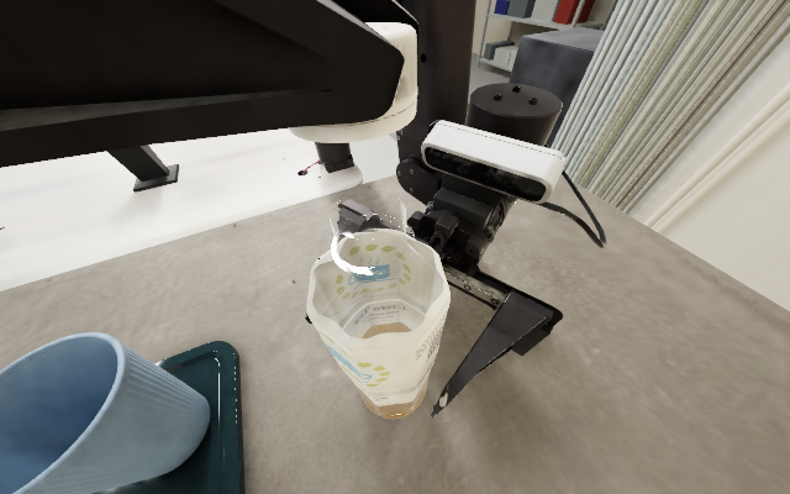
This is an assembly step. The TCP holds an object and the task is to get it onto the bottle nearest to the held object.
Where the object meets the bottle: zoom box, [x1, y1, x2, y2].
[190, 70, 420, 300]
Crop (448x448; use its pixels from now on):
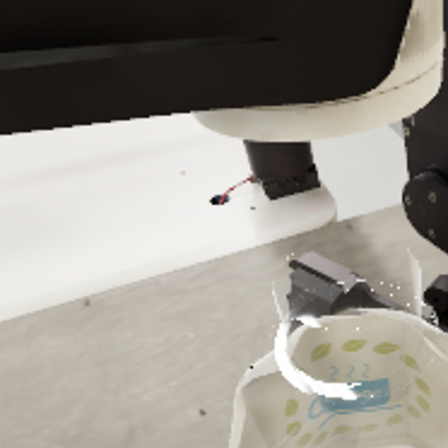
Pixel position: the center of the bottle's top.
(347, 277)
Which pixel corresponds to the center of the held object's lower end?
(317, 88)
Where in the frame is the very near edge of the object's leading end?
(324, 140)
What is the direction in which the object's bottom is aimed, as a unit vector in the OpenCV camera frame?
[0.06, 0.69, 0.72]
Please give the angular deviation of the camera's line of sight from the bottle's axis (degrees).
50
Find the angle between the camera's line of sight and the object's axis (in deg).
72
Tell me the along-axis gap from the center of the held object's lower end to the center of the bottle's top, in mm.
29.3
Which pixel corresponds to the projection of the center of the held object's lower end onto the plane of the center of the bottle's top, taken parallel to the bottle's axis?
(344, 274)
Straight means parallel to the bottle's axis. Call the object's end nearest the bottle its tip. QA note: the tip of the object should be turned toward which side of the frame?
Left
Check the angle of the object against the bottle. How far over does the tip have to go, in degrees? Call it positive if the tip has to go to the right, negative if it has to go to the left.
-2°
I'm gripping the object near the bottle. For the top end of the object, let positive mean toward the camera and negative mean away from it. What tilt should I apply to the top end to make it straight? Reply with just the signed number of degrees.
3
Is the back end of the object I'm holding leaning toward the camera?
No.
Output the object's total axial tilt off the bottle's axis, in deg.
3
